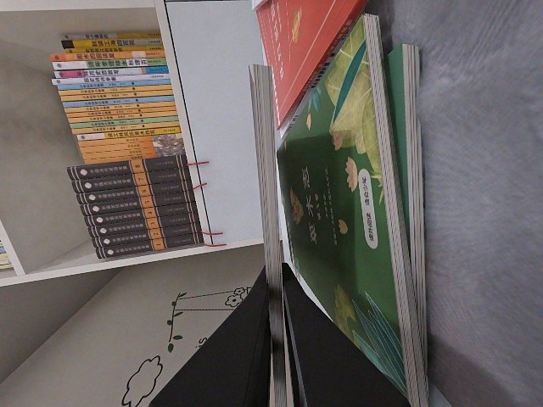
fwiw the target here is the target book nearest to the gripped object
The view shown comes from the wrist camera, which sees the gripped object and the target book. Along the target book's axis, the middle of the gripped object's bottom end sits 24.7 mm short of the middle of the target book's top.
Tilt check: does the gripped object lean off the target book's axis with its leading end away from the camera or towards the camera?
towards
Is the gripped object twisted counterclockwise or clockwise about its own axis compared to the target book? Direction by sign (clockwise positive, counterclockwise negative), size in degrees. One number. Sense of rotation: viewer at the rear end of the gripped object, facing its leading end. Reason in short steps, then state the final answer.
Across its leading end, its midline runs from [274, 128] to [281, 292]
Matched to the target book, that would run from [274, 131] to [282, 299]
So it's rolled about 8° clockwise
Final answer: 8
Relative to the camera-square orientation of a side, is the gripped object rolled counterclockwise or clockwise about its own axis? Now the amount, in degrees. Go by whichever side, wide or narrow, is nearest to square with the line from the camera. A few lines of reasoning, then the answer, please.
Across its leading end, its midline runs from [274, 128] to [281, 292]
Square to the camera, that would run from [274, 134] to [282, 303]
So it's rolled about 14° clockwise
Final answer: clockwise, 14 deg
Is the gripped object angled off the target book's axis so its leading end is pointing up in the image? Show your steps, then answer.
Leading end at [278, 216]
10 mm back along its center line: [268, 216]
If it were straight, that would be at [268, 218]
The difference has a component of 1.1 px up in the image
At about 1.01 px/mm, that's 1.1 / 1.01 = 1.1 mm
Its rear end leans asin(1.1 / 10) = 6° that way, so its leading end points down in the image
Final answer: no
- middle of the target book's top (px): [304, 213]
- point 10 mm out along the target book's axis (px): [294, 214]
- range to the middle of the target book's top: 19.5 cm
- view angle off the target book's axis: 74 deg
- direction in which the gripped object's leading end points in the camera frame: [1.00, -0.05, -0.03]
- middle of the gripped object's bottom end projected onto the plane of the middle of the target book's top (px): [302, 212]
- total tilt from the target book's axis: 10 deg
